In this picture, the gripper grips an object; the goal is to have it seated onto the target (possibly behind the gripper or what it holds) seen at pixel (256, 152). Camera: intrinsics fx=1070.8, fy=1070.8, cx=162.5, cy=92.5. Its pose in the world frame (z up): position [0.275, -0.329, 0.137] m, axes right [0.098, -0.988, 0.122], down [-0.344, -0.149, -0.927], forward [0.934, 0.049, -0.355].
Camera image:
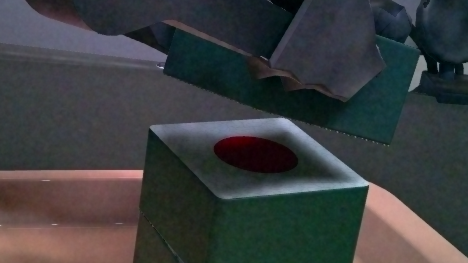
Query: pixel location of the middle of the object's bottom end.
(273, 110)
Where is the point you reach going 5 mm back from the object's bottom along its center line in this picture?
(280, 88)
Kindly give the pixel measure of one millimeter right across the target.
4.6
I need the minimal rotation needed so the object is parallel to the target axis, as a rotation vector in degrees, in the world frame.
[-9, -18, 0]
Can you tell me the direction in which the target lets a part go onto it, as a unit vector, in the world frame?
[0.00, 0.00, -1.00]
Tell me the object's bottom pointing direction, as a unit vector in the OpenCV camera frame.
[-0.30, 0.95, 0.06]
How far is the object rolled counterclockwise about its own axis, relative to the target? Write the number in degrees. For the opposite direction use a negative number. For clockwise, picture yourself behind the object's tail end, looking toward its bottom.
+4
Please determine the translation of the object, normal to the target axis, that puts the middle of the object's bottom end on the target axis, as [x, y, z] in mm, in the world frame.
[3.8, 1.8, 0.0]
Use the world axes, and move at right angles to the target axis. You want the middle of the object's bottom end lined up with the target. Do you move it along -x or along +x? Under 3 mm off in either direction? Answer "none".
+x
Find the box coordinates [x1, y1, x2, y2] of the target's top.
[145, 115, 374, 198]
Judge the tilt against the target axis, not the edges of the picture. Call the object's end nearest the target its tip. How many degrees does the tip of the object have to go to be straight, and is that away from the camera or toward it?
18°, away from the camera
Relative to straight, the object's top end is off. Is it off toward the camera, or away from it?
away
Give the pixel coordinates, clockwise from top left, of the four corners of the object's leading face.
(158, 74), (286, 110), (393, 149), (255, 111)
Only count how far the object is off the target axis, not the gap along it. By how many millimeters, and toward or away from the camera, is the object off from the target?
4 mm toward the camera.
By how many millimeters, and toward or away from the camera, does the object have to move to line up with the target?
4 mm away from the camera.
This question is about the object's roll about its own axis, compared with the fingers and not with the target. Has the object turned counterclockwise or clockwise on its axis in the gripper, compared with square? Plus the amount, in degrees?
0°
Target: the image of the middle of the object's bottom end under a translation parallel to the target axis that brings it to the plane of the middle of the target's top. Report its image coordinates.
(264, 161)
